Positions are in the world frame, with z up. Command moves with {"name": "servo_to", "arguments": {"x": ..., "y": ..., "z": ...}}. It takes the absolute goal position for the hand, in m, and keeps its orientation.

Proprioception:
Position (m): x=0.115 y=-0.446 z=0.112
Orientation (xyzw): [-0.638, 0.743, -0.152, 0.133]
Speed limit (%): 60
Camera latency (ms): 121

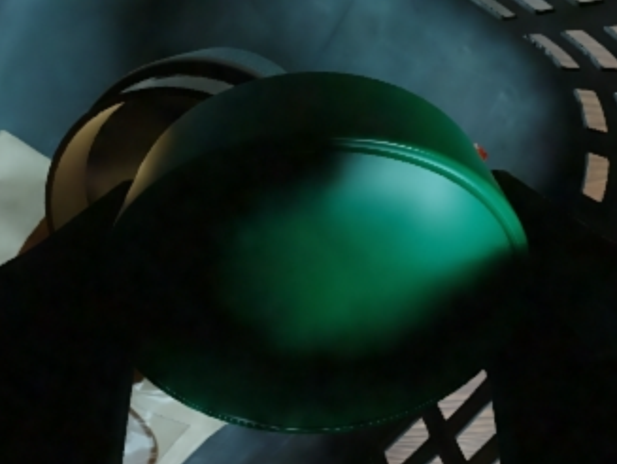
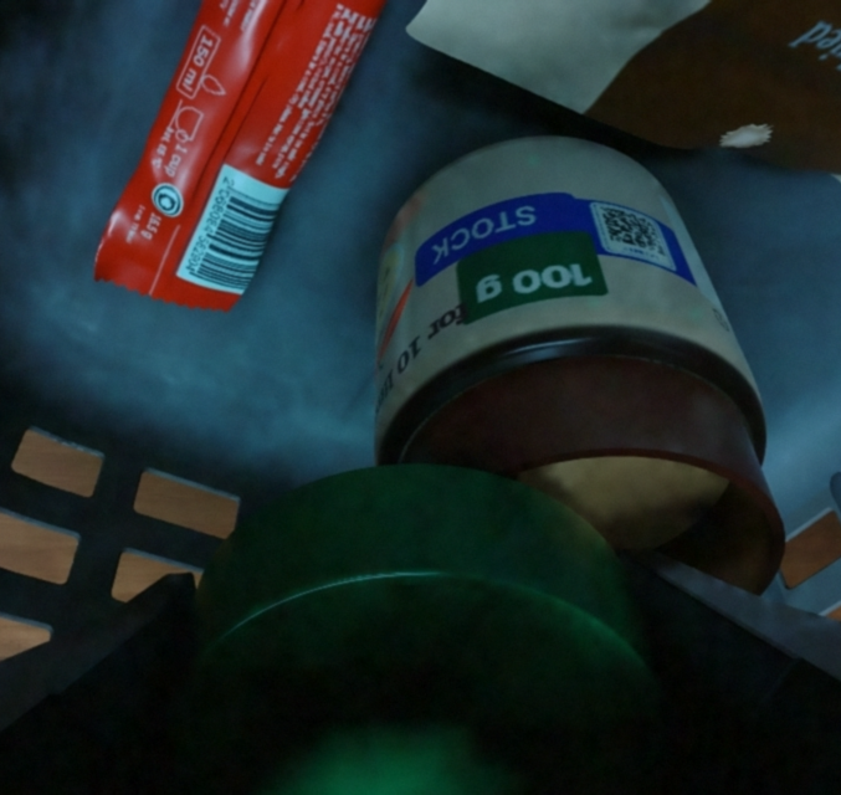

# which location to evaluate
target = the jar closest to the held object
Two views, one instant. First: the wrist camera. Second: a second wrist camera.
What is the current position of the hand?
x=0.115 y=-0.446 z=0.112
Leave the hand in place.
{"name": "servo_to", "arguments": {"x": 0.115, "y": -0.446, "z": 0.112}}
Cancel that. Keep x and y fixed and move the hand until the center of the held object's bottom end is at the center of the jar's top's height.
{"name": "servo_to", "arguments": {"x": 0.115, "y": -0.446, "z": 0.102}}
